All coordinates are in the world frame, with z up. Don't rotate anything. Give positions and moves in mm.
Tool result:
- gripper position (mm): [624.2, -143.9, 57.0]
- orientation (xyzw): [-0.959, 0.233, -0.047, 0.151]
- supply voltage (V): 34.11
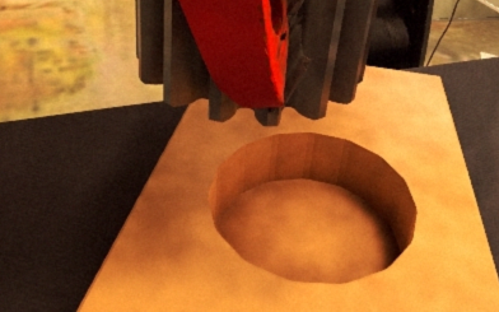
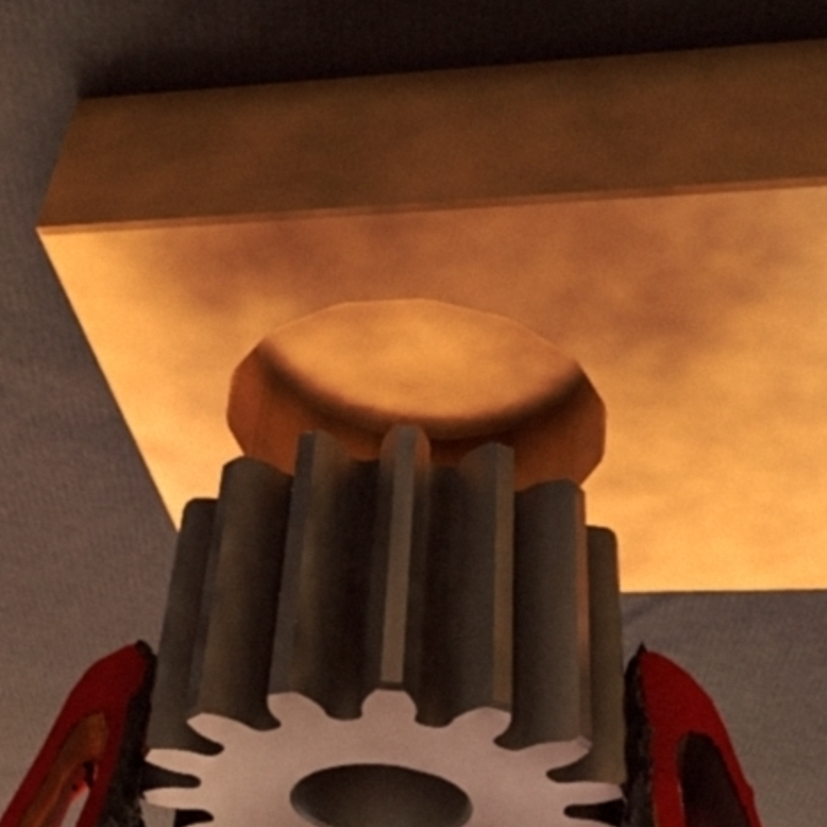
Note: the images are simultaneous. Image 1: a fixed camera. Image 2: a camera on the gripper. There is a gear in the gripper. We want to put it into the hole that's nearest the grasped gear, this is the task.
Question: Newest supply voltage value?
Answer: 34.11 V

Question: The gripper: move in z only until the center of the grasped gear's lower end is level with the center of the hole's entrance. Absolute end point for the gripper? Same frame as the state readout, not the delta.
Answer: [624.2, -143.9, 29.1]

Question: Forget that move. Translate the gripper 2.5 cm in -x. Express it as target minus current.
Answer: [-25.0, 0.0, 0.0]
